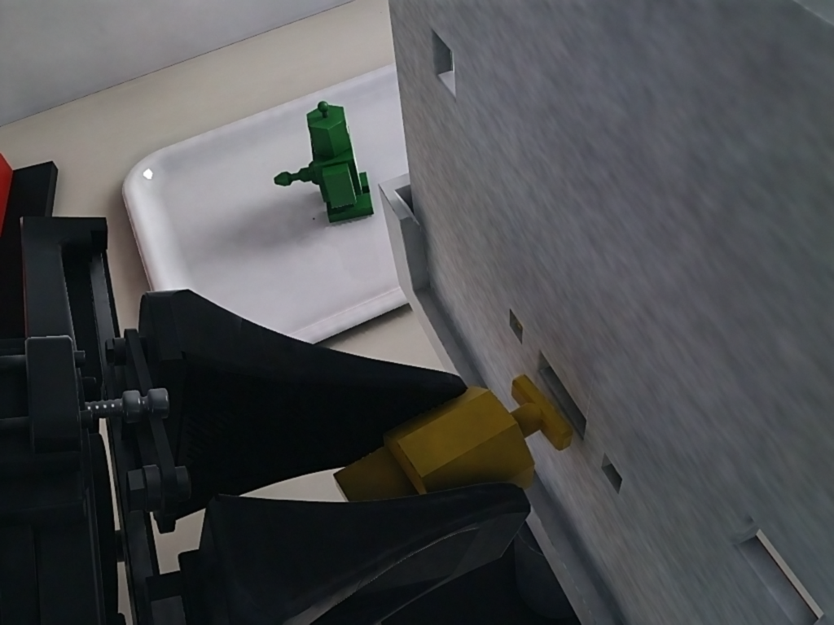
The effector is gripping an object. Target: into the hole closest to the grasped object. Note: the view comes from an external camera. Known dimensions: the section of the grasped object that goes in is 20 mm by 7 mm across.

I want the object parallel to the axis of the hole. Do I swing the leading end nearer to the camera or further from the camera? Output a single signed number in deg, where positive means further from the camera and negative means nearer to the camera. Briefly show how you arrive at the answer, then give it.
If it were straight, the object would be seen about 73° from end-on
It's seen about 67° from end-on
Its tail end leans 73 - 67 = 6° nearer to the camera, so its leading end points further from the camera
Final answer: -6

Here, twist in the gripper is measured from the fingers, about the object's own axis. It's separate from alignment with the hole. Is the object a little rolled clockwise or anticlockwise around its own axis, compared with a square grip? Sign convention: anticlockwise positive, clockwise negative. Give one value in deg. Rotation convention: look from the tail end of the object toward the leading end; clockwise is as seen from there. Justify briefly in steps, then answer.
Across its leading end, its midline runs from (523, 378) to (574, 438)
Square in the fingers, that would run from (523, 379) to (574, 437)
So it's rolled about 1° clockwise
Final answer: -1

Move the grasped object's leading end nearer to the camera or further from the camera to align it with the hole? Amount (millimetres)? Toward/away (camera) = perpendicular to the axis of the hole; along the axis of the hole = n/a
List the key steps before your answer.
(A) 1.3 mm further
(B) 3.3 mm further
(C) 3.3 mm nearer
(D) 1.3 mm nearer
Leading end at (548, 407), hole at (559, 393)
Gap along the axis ≈ 2.9 mm
Pushed straight in, it lands at (559, 403)
Its miss has a component of 4.3 px further from the camera
Scale that way ≈ 1.3 px/mm
Offset = 4.3 / 1.3 = 3.3 mm
Final answer: C

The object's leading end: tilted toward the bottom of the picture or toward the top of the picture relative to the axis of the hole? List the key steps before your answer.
Leading end at (548, 407)
30 mm back along its center line: (443, 468)
If it were straight, that would be at (434, 453)
The difference has a component of 16.7 px toward the bottom of the picture
At about 4.4 px/mm, that's 16.7 / 4.4 = 3.8 mm
Its tail end leans asin(3.8 / 30) = 7° that way, so its leading end points toward the top of the picture
Final answer: up
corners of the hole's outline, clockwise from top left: (539, 350), (584, 419), (581, 439), (537, 371)
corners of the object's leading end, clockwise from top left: (524, 370), (576, 430), (573, 445), (522, 386)
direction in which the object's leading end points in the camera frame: [0.86, -0.43, 0.30]
